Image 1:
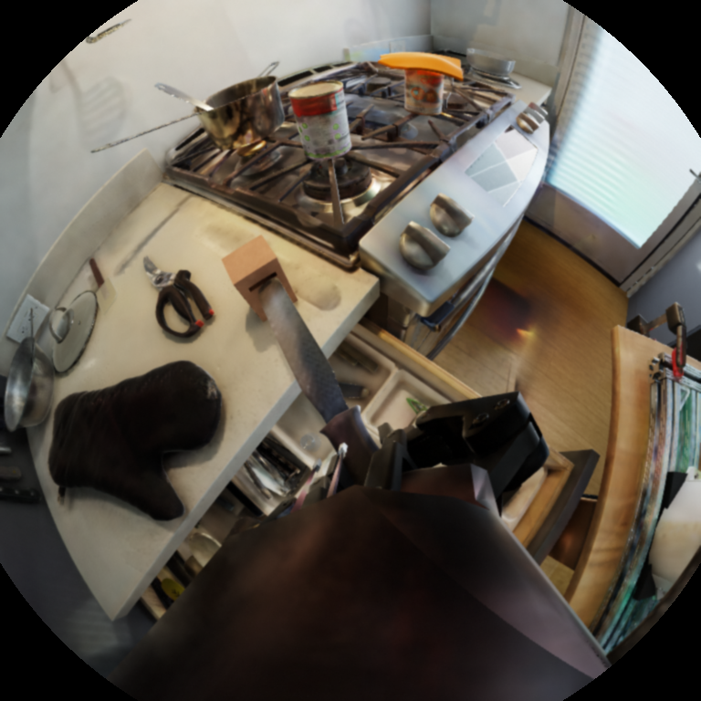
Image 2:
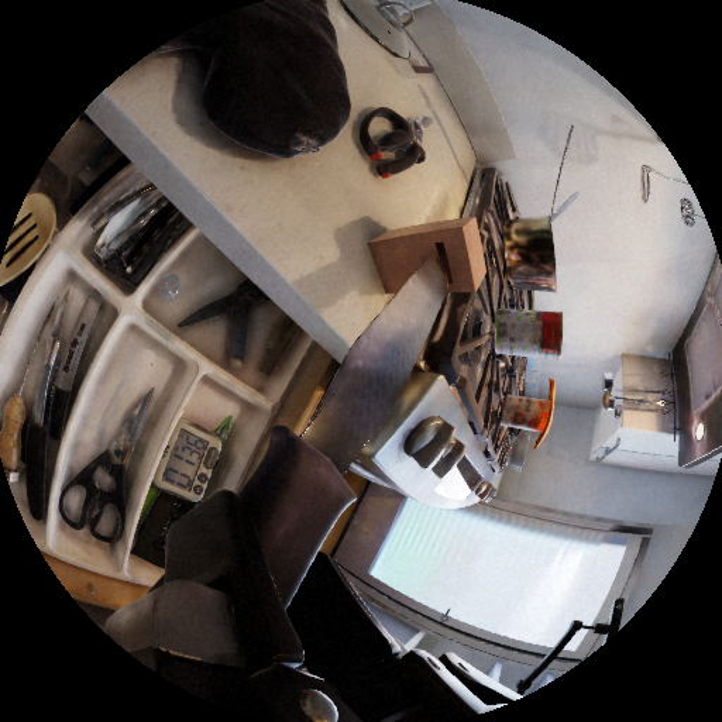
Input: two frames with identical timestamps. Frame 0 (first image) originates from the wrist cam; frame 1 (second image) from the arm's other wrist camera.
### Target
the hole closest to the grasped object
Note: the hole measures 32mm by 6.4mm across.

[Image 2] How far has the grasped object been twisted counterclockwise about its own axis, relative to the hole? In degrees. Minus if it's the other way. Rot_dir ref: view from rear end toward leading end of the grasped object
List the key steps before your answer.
Across its leading end, its midline runs from (437, 257) to (446, 276)
Matched to the hole, that would run from (440, 256) to (444, 276)
So it's rolled about 13° counterclockwise
So: 13

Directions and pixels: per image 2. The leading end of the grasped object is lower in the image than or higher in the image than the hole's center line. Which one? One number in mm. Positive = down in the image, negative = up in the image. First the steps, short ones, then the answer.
Leading end at (442, 266), hole at (444, 263)
Gap along the axis ≈ 1.7 mm
Pushed straight in, it lands at (443, 266)
Its miss has a component of 2.8 px down in the image
Scale that way ≈ 1.24 px/mm
Offset = 2.8 / 1.24 = 2.3 mm
So: 2.3

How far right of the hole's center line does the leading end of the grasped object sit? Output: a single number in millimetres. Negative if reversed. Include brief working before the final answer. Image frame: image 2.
Leading end at (442, 266), hole at (444, 263)
Gap along the axis ≈ 1.7 mm
Pushed straight in, it lands at (443, 266)
Its miss has a component of 1.0 px left
Scale that way ≈ 1.38 px/mm
Offset = 1.0 / 1.38 = 0.7 mm
So: -0.7

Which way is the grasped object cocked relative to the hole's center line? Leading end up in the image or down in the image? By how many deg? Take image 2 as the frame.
down, 6°
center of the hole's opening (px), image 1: (262, 281)
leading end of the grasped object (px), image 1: (265, 282)
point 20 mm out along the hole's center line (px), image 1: (270, 295)
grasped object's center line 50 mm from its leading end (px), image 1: (282, 314)
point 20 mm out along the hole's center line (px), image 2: (434, 274)
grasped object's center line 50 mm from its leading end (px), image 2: (426, 295)
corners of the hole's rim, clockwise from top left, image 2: (435, 242), (443, 241), (453, 283), (445, 284)
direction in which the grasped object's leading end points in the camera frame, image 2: [0.43, -0.61, 0.66]
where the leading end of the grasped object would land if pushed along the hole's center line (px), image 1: (264, 281)

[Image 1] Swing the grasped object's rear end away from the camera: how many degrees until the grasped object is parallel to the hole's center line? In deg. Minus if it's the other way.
10

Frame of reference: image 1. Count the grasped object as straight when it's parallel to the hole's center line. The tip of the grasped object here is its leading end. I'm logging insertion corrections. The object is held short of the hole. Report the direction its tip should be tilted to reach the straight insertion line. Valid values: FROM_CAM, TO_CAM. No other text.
TO_CAM

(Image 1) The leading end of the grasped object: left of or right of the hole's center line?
right

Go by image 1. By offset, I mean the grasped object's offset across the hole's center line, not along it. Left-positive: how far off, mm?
-1.8 mm
